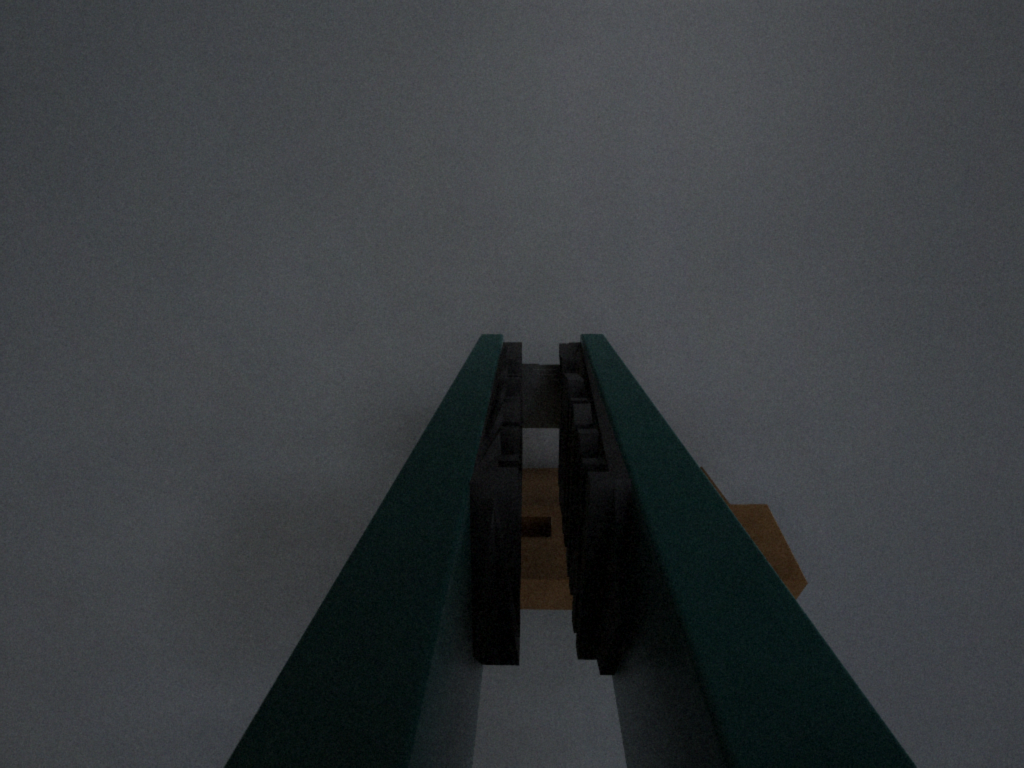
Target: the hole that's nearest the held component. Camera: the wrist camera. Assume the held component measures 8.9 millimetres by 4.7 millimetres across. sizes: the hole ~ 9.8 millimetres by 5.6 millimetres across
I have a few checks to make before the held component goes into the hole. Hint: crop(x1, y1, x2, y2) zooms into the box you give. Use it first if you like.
crop(440, 340, 700, 600)
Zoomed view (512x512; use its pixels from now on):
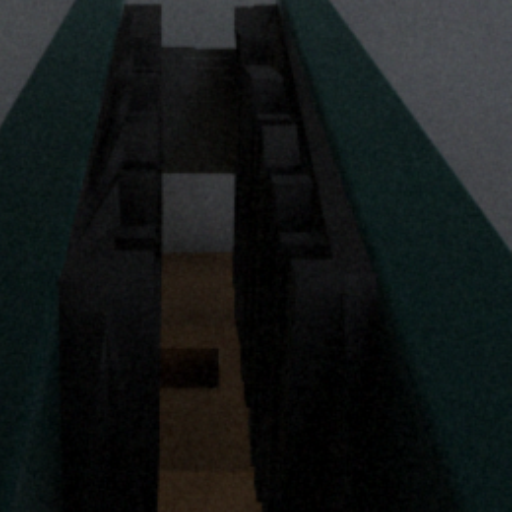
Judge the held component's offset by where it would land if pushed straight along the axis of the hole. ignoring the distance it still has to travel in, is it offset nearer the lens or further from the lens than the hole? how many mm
further from the lens, 2 mm
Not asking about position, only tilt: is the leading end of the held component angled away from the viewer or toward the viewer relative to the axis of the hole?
Toward
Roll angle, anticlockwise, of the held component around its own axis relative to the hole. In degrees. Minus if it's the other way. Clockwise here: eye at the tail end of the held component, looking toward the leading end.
-1
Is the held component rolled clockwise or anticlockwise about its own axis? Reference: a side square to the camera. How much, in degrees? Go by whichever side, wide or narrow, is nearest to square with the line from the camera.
1 degree anticlockwise
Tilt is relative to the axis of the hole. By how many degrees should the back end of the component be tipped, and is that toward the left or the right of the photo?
2°, toward the left.
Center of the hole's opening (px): (179, 367)
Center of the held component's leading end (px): (194, 161)
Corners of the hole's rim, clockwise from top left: (141, 348), (218, 347), (220, 387), (139, 387)
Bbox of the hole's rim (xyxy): [139, 347, 220, 387]
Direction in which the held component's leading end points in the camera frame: [0.02, 0.91, 0.42]
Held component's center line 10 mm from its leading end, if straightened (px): (192, 84)
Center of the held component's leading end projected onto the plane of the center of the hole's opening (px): (198, 352)
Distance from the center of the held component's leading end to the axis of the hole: 3 mm
